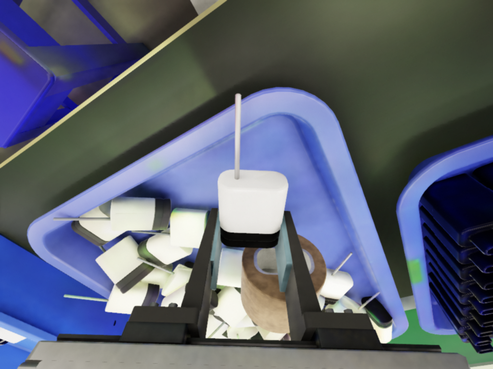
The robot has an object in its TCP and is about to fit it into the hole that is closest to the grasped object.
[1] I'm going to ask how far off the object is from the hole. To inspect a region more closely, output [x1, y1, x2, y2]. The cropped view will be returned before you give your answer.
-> [110, 60, 370, 320]
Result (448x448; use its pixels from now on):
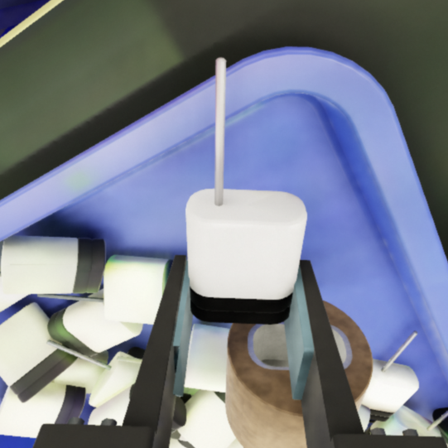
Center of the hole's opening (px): [299, 345]
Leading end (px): [240, 303]
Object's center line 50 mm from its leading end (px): [247, 195]
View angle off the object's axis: 43°

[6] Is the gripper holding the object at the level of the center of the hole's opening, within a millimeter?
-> No
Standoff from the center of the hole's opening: 27.6 mm
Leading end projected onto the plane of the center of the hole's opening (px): [237, 347]

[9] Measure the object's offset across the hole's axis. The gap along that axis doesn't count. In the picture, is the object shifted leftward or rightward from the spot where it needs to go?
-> It's shifted leftward.

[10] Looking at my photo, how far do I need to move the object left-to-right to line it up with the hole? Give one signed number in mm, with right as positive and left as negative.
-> +26.3 mm

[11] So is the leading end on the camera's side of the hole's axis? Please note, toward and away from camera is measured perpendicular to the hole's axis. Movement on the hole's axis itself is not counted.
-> Yes

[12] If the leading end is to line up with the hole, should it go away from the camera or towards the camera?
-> Away
